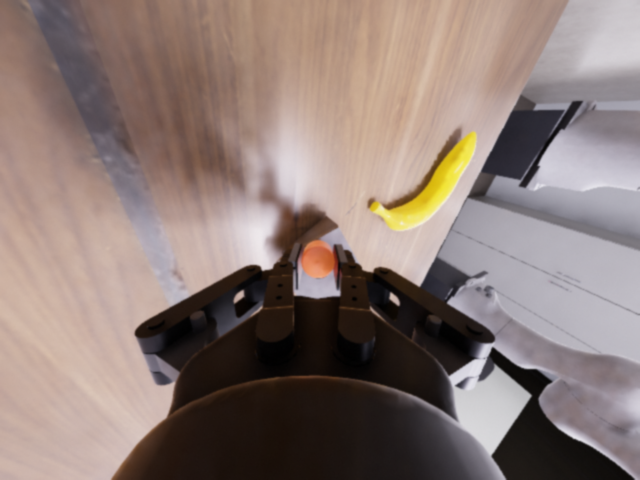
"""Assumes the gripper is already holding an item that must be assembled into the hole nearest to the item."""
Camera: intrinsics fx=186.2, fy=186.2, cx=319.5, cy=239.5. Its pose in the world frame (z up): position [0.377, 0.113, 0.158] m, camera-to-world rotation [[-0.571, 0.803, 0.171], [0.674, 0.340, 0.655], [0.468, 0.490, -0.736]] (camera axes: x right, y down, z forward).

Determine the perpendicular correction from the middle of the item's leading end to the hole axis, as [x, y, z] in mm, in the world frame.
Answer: [10.0, 4.7, 4.0]
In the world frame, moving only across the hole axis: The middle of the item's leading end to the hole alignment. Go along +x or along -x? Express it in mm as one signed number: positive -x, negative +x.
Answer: -10
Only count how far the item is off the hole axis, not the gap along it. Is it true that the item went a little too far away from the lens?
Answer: No
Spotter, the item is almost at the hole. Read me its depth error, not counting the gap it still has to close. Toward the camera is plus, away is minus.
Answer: +12 mm
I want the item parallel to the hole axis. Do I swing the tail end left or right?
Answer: left
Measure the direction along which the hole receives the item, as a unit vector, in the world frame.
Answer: [0.01, 0.63, -0.77]
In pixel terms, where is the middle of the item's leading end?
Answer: (318, 254)
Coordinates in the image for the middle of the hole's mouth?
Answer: (318, 264)
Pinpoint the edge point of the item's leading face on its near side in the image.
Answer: (321, 240)
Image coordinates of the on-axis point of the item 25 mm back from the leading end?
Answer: (317, 262)
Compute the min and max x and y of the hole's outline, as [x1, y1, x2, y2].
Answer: [303, 250, 332, 278]
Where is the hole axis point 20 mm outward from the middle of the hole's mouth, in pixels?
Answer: (316, 271)
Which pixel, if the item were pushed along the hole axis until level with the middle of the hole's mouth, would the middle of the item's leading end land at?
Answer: (318, 252)
